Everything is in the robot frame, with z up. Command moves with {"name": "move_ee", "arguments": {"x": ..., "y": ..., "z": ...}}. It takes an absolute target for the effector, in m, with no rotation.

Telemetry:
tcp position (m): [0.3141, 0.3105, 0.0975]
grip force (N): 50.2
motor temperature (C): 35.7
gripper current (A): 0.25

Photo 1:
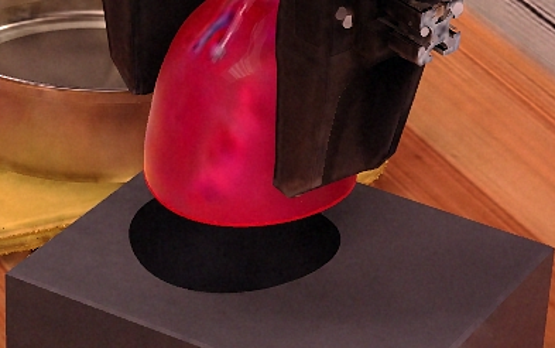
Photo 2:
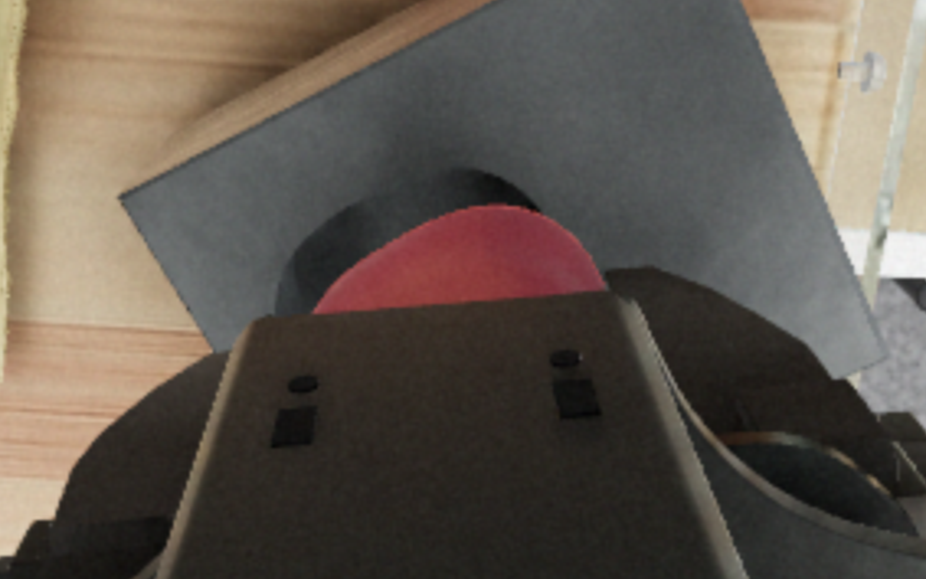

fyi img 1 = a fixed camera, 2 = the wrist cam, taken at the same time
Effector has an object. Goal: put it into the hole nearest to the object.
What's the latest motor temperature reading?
35.7 C
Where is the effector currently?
[0.3141, 0.3105, 0.0975]
